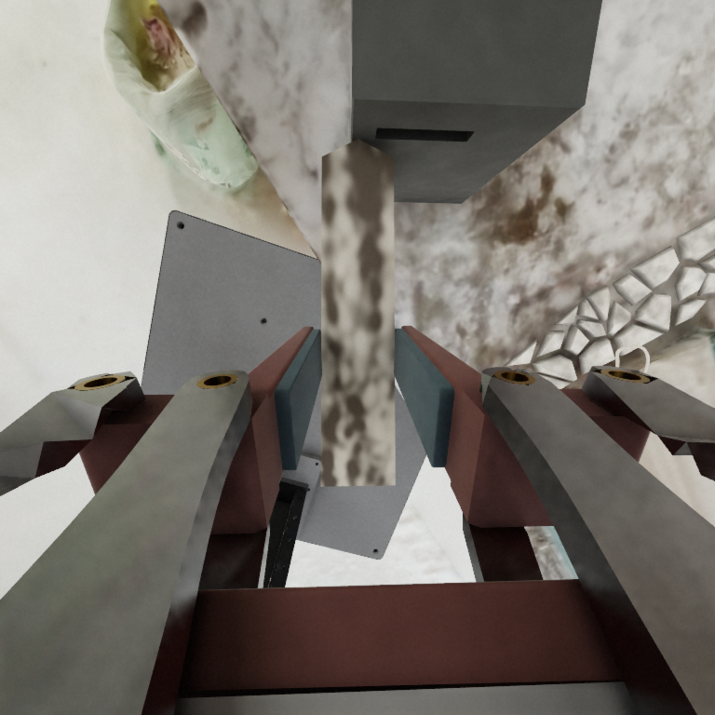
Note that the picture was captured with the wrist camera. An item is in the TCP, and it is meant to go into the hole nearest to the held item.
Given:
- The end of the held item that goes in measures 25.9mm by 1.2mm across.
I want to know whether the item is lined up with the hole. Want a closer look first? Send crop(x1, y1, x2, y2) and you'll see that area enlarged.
crop(200, 60, 560, 420)
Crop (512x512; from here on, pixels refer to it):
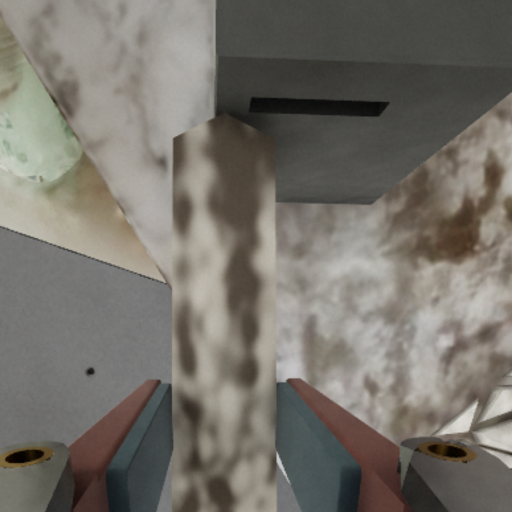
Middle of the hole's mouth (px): (317, 107)
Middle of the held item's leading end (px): (224, 114)
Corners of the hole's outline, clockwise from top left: (251, 97), (390, 102), (378, 116), (248, 112)
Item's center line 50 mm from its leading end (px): (224, 334)
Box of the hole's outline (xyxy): [248, 97, 390, 116]
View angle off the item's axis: 69 degrees
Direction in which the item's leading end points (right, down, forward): [0.00, -0.95, -0.30]
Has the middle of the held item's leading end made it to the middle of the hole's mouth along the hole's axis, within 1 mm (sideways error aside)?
Yes
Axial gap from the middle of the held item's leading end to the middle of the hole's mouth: 0.2 mm
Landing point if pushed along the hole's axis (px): (224, 113)
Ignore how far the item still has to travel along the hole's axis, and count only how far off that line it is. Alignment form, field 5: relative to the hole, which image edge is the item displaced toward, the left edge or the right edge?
Left edge
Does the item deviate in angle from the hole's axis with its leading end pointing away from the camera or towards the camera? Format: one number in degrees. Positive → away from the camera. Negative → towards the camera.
-5
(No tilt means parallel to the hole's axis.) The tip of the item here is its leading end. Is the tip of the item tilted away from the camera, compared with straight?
No
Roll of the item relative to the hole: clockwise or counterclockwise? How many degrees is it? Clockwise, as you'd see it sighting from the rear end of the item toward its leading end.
Counterclockwise, 1 degree
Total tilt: 5 degrees
